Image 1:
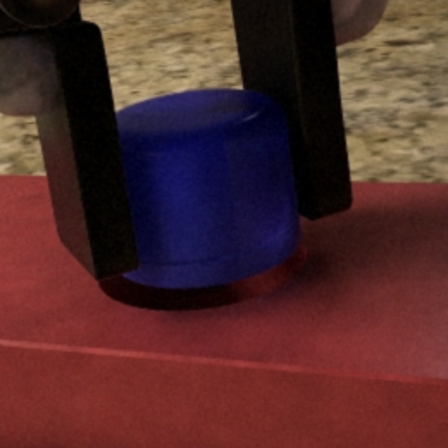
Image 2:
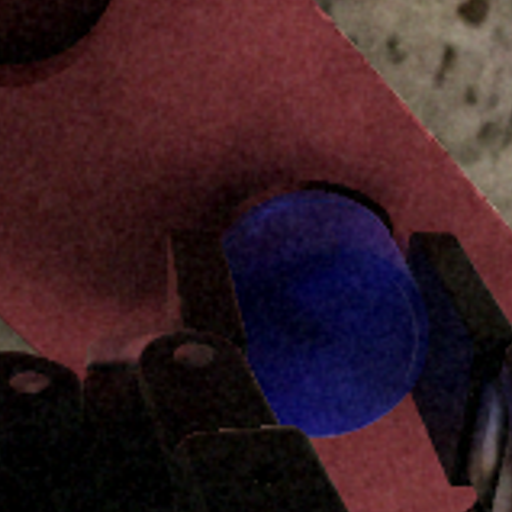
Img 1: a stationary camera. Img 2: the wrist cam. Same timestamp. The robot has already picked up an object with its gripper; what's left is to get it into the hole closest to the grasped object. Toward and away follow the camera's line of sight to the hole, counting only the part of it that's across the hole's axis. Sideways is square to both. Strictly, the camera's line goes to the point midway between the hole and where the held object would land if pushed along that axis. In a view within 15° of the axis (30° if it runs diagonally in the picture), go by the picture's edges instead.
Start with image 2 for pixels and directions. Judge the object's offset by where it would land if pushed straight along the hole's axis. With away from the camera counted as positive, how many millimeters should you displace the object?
1.8 mm

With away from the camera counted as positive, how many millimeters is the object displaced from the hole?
-1.8 mm

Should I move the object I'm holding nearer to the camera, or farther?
I should move it farther.
